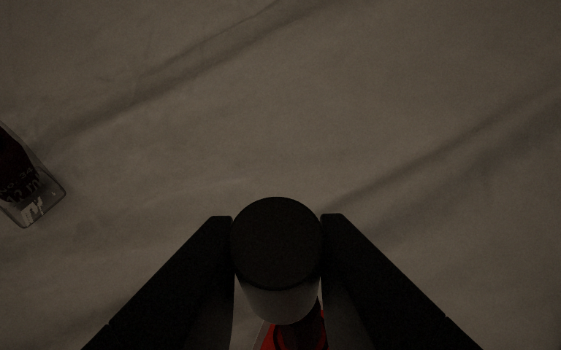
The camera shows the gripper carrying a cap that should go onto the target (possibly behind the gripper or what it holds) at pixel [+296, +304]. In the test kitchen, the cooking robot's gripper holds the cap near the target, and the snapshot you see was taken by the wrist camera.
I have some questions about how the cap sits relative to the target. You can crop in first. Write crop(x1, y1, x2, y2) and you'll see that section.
crop(140, 100, 390, 350)
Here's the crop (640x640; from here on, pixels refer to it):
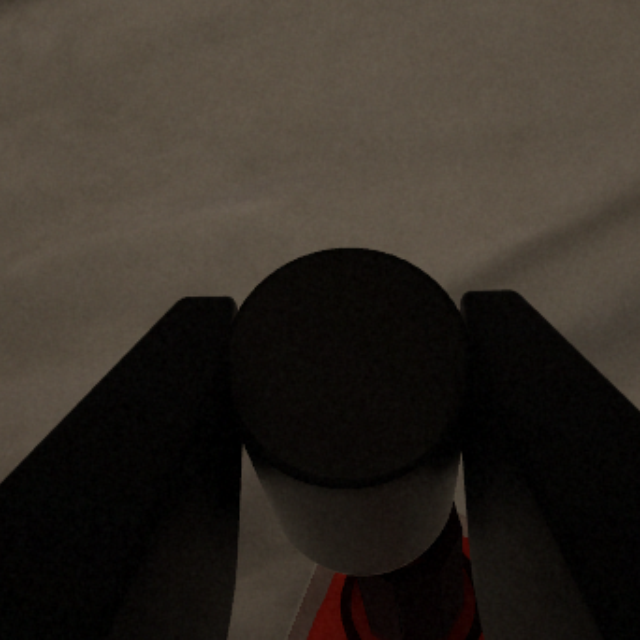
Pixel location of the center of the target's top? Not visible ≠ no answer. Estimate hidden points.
(401,523)
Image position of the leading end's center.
(362,481)
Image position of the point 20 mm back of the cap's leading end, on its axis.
(354,420)
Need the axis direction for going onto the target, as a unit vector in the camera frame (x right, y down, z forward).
[0.07, 0.54, 0.84]
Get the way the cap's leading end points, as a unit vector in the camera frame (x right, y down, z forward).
[0.03, 0.44, 0.90]
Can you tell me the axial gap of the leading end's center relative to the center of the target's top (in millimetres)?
20
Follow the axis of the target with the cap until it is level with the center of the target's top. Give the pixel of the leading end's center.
(375,546)
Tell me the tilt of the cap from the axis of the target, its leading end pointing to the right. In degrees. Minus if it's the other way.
-1
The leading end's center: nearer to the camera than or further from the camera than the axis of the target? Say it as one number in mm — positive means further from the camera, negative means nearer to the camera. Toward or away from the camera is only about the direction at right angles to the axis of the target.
-2
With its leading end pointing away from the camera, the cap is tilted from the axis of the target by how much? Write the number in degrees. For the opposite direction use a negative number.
7
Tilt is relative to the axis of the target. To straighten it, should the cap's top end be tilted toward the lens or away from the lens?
Away from the lens, 7 degrees.
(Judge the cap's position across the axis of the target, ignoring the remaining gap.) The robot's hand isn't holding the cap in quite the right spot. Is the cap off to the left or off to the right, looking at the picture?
It's off to the left.
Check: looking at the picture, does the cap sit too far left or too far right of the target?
Too far left
